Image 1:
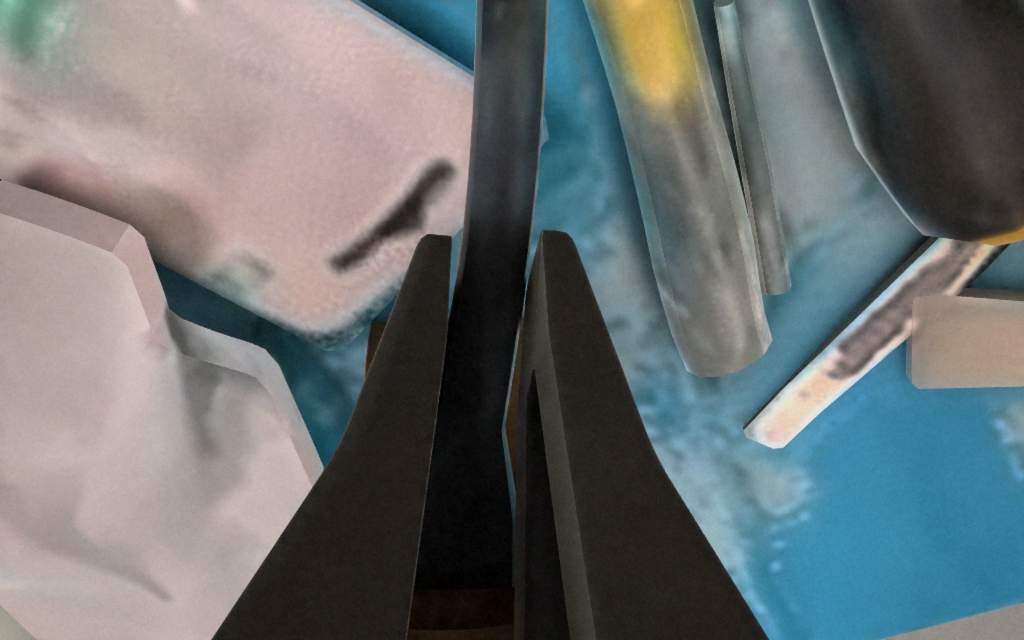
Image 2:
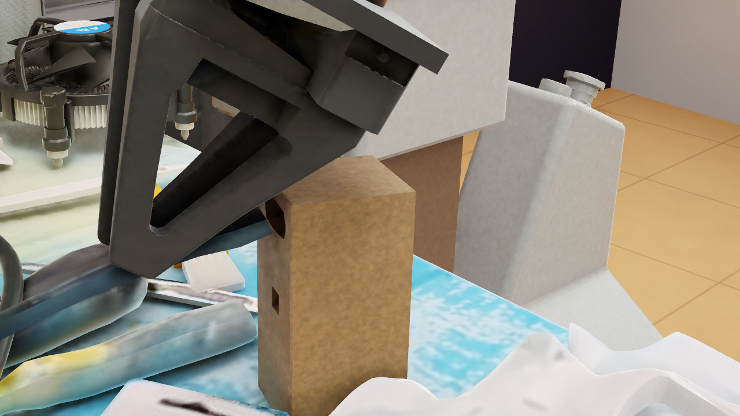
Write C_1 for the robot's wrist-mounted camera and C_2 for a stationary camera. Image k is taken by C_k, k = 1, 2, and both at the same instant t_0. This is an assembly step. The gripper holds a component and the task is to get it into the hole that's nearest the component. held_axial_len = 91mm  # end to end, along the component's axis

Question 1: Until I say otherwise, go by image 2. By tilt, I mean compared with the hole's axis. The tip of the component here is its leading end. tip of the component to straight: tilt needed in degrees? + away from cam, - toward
+13°
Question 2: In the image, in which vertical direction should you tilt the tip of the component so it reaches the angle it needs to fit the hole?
Down
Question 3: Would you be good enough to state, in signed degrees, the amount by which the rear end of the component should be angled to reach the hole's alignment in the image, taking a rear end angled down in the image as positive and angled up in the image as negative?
-16°
